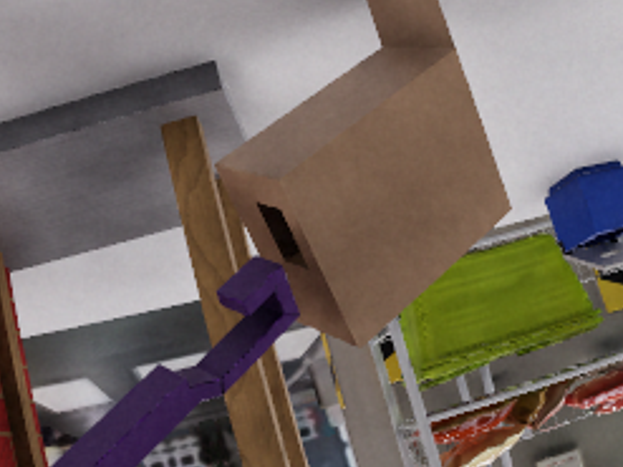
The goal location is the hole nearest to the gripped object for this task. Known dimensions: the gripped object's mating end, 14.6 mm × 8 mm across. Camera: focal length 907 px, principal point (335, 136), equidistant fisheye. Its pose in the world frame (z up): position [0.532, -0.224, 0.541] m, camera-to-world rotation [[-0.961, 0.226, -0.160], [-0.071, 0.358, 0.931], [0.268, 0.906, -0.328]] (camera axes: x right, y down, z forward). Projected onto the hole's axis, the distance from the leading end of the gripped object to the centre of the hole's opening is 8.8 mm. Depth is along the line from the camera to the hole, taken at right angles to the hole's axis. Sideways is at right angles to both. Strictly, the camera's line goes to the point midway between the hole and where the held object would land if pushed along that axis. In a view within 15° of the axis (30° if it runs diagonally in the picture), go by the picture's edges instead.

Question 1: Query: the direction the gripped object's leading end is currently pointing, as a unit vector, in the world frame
[-0.79, 0.31, -0.53]
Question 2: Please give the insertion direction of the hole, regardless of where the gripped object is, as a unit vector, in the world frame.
[-0.87, 0.22, -0.44]
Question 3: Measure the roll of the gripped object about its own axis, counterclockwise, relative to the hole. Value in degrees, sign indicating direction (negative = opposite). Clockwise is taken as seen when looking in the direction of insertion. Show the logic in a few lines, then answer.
Across its leading end, its midline runs from (264, 279) to (292, 290)
Matched to the hole, that would run from (265, 282) to (291, 287)
So it's rolled about 11° clockwise
=> -11
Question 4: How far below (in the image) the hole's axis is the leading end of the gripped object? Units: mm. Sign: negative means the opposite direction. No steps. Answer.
7.5
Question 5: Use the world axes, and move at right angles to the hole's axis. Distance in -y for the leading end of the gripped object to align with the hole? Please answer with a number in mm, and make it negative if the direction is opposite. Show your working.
Move down in the image ≈ -7.5 mm, along [-0.41, 0.17, 0.89]
Move away from the camera ≈ 2.8 mm, along [0.27, 0.96, -0.06]
y: -7.5 × 0.17 + 2.8 × 0.96 = 1.4 mm
=> -1.4
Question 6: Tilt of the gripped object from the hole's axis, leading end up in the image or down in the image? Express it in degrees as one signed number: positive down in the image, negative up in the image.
-5
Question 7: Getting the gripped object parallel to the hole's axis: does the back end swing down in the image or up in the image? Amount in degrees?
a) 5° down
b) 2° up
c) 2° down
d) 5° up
d
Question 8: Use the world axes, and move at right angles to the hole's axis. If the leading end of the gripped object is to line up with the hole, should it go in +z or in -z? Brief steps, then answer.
Move down in the image ≈ -7.5 mm, along [-0.41, 0.17, 0.89]
Move away from the camera ≈ 2.8 mm, along [0.27, 0.96, -0.06]
z: -7.5 × 0.89 + 2.8 × -0.06 = -6.8 mm
=> -z
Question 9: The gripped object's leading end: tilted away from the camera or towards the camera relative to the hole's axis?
Away
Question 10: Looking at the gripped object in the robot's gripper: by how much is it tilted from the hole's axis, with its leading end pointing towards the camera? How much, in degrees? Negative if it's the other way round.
-6
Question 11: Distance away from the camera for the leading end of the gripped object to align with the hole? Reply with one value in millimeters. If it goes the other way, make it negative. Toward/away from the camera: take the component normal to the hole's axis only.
2.8
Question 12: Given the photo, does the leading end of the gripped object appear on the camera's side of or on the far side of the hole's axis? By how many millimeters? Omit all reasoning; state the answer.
Camera's side, 2.8 mm
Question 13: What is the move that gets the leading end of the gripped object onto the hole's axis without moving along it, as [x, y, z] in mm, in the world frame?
[3.9, 1.5, -6.8]
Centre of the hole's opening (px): (282, 236)
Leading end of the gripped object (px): (278, 284)
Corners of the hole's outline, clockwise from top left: (255, 202), (280, 208), (309, 269), (284, 261)
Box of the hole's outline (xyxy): [255, 202, 309, 269]
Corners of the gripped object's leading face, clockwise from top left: (254, 253), (282, 264), (301, 315), (273, 304)
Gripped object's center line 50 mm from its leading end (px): (108, 452)
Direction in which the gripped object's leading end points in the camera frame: [0.60, -0.55, 0.59]
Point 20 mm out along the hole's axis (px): (212, 291)
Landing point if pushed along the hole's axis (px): (308, 260)
